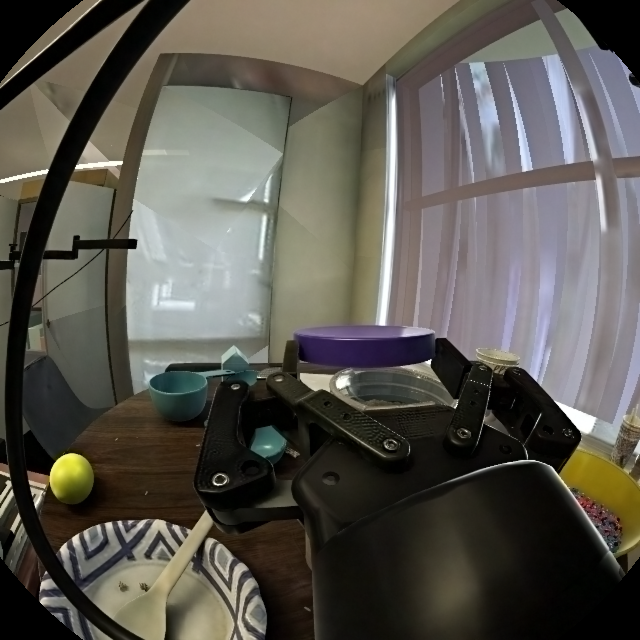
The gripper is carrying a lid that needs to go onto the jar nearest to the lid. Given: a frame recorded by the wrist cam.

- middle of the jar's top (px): (396, 384)
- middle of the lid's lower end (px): (364, 352)
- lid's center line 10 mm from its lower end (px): (364, 337)
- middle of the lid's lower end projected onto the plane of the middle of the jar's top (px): (360, 377)
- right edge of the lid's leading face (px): (434, 352)
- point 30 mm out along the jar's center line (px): (403, 340)
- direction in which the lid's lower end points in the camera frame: [0.01, 1.00, 0.05]

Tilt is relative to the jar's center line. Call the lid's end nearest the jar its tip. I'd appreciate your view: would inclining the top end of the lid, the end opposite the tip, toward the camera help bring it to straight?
Yes

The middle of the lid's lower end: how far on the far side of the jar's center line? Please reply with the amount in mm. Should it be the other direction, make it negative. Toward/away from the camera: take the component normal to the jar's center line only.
4.9

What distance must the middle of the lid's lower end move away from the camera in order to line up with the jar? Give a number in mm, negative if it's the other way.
-4.9
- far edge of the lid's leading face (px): (369, 342)

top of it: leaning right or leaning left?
left

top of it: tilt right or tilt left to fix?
right
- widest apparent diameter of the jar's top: 128 px
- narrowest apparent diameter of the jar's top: 46 px
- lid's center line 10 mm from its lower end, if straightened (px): (365, 337)
